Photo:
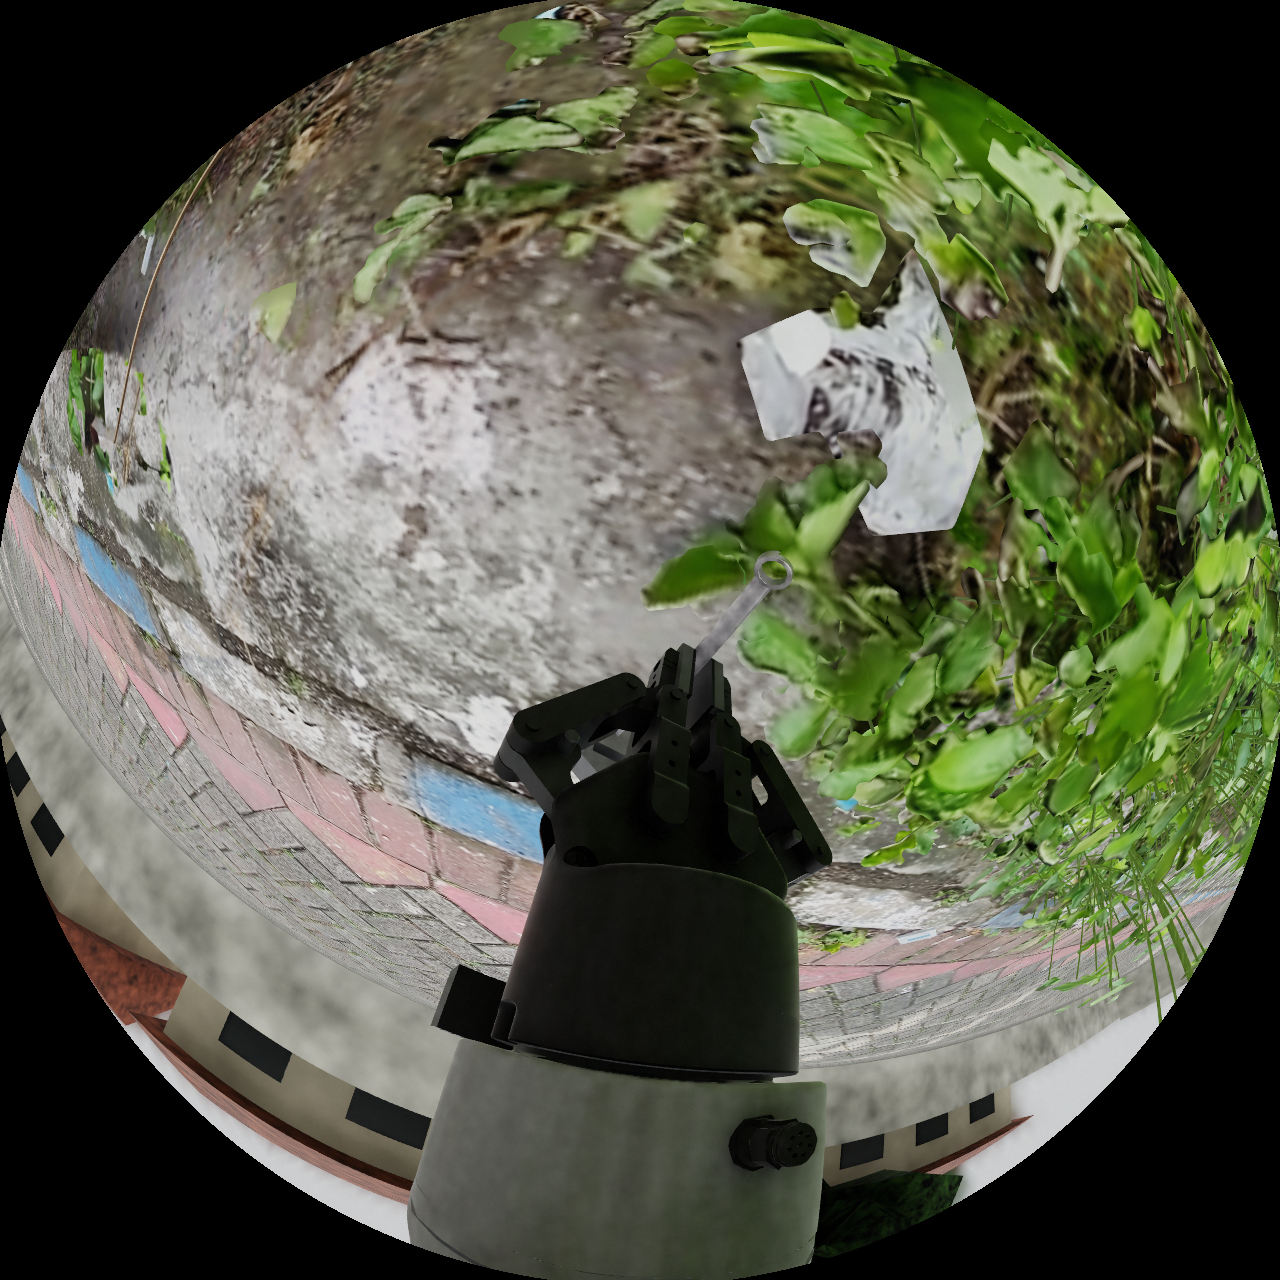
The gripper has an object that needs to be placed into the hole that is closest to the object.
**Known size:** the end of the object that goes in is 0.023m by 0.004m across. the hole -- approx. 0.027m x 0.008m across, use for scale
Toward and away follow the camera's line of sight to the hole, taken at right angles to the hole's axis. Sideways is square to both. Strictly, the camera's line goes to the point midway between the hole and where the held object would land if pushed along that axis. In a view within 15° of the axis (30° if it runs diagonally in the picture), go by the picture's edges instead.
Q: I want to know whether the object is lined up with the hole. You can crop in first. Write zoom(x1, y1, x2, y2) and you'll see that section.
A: zoom(570, 690, 670, 790)
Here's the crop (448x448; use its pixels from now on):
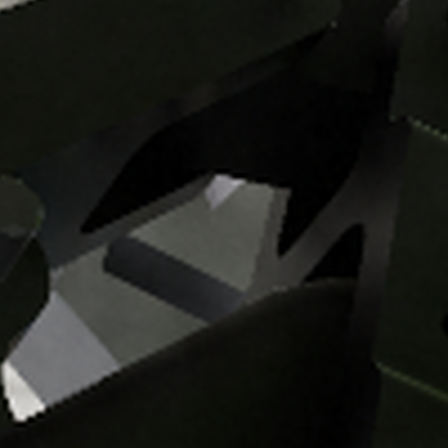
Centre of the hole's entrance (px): (192, 290)
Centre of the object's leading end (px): (252, 225)
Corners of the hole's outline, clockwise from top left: (113, 227), (281, 310), (272, 353), (100, 269)
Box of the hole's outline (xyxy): [100, 227, 281, 353]
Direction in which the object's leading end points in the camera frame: [-0.45, 0.64, 0.63]
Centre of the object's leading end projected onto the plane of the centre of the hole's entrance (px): (200, 282)

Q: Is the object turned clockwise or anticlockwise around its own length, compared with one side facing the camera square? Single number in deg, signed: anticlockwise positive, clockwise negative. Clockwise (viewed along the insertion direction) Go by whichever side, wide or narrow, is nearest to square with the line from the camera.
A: 10

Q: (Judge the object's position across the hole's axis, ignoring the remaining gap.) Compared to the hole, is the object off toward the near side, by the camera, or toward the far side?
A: Toward the far side, 2.2 mm.

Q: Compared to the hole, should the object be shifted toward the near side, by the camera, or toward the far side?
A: Toward the near side, 2.2 mm.

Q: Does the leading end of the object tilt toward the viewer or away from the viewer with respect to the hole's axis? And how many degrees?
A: 5° away

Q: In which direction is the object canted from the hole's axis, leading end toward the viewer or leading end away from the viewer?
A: Away

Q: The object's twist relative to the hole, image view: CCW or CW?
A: CW

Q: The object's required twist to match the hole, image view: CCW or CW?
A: CCW
